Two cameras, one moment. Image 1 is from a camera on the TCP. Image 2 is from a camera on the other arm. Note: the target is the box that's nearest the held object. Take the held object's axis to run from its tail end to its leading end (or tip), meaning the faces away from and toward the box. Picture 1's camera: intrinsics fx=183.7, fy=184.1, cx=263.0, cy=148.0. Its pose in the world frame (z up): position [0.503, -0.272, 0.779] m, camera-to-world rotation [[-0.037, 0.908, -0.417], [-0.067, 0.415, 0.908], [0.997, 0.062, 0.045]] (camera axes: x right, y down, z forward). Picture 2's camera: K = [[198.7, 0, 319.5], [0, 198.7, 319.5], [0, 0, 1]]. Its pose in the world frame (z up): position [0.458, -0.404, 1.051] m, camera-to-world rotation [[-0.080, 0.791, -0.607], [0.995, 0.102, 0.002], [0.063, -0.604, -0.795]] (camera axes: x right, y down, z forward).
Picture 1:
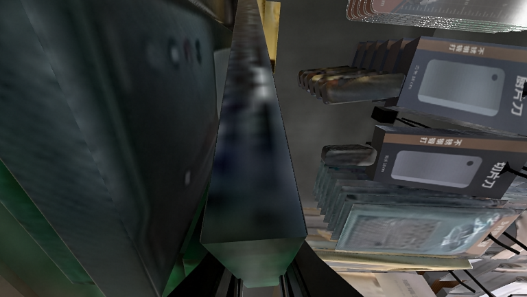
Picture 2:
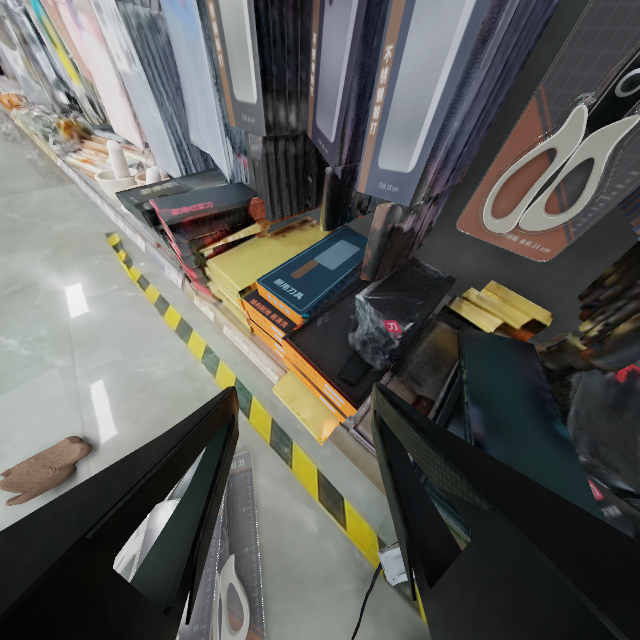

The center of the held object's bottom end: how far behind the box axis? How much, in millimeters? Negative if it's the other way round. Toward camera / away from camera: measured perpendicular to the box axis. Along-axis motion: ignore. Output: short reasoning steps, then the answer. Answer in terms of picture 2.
Picture 2: leading end at (505, 420), box at (496, 422)
Picture 1: leading end at (241, 92), box at (223, 92)
Let g be the gap along the axis, d the offset away from picture 2's camera, and s the offset downward in picture 2
s ≈ -0.1 mm
In picture 2 it looks 11.1 mm out along the axis: 0.68 g + 0.73 d = 11.1
In picture 1 it looks 17.5 mm out along the axis: 0.98 g + 0.16 d - 0.08 s = 17.5
Solving: g = 18.1 mm, d = -1.7 mm
Answer: -1.7
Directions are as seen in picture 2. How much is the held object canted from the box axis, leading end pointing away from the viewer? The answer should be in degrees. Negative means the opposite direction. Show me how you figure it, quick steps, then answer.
If it were straight, the held object would be seen about 44° from end-on
It's seen about 43° from end-on
Its tail end leans 44 - 43 = 1° toward the viewer, so its leading end points away from the viewer
Answer: 1
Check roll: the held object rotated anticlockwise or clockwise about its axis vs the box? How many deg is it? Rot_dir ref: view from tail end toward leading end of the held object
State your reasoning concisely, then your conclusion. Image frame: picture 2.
Across its leading end, its midline runs from (489, 341) to (539, 584)
Matched to the box, that would run from (521, 353) to (477, 539)
So it's rolled about 19° anticlockwise
Answer: anticlockwise, 19°
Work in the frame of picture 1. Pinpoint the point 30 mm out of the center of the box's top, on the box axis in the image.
(253, 94)
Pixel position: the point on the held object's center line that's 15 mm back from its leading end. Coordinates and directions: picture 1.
(256, 91)
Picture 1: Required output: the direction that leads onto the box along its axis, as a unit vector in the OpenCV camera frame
[-1.00, -0.06, -0.05]
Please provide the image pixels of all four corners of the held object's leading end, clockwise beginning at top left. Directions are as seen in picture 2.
(456, 331), (524, 350), (620, 626), (471, 548)
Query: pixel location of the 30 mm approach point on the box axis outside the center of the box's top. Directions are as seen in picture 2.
(513, 418)
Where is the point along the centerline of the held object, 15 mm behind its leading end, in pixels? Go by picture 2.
(513, 417)
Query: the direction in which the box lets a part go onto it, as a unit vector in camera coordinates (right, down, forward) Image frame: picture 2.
[-0.06, 0.60, 0.79]
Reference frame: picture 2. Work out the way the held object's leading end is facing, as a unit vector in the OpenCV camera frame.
[-0.01, 0.69, 0.73]
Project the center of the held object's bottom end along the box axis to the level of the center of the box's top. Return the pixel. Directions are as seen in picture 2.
(495, 423)
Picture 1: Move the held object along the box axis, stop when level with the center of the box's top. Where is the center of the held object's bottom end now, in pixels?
(222, 91)
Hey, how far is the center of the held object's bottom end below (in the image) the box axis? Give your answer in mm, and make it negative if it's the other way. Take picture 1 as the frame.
-0.8
